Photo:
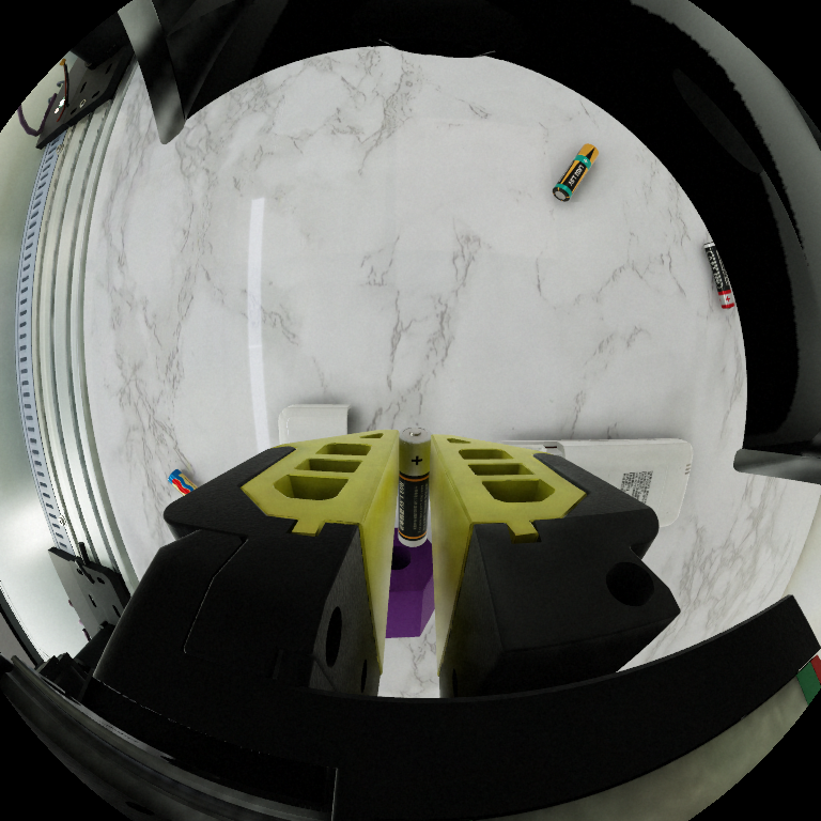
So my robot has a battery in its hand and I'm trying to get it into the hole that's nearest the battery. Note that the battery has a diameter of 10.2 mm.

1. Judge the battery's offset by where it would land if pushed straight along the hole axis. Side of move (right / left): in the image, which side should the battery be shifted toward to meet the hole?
Left
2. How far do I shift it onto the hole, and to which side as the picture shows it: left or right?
6.0 mm to the left
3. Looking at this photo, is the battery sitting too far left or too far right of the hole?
It's sitting too far right.
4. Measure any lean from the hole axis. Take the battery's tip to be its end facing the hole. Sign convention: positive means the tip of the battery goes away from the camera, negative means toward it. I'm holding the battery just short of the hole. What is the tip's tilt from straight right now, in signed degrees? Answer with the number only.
-5
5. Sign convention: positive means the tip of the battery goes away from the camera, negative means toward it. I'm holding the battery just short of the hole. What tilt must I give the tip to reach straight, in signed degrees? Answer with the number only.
5
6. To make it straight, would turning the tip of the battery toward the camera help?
No
